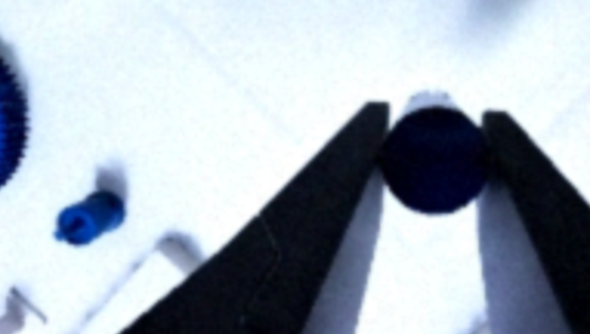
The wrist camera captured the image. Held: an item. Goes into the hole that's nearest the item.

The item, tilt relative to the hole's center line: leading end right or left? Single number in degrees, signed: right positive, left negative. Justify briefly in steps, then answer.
Leading end at [430, 127]
30 mm back along its center line: [432, 143]
If it were straight, that would be at [420, 160]
The difference has a component of 11.5 px right
At about 5.52 px/mm, that's 11.5 / 5.52 = 2.1 mm
Its tail end leans asin(2.1 / 30) = 4° that way, so its leading end points left
=> -4
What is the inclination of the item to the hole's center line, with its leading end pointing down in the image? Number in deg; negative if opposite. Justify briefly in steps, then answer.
Leading end at [430, 127]
30 mm back along its center line: [432, 143]
If it were straight, that would be at [420, 160]
The difference has a component of 17.0 px up in the image
At about 5.39 px/mm, that's 17.0 / 5.39 = 3.2 mm
Its tail end leans asin(3.2 / 30) = 6° that way, so its leading end points down in the image
=> +6
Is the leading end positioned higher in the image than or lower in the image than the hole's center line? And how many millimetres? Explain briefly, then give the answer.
Leading end at [430, 127], hole at [431, 118]
Gap along the axis ≈ 27.2 mm
Pushed straight in, it lands at [436, 108]
Its miss has a component of 9.3 px up in the image
Scale that way ≈ 3.43 px/mm
Offset = 9.3 / 3.43 = 2.7 mm
=> Higher, 2.7 mm
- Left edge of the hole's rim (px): [402, 117]
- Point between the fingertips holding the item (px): [425, 129]
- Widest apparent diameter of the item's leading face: 68 px
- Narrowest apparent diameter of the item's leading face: 67 px
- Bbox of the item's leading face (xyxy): [397, 94, 464, 161]
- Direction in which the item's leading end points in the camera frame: [0.02, -0.05, 1.00]
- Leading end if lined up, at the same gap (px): [425, 138]
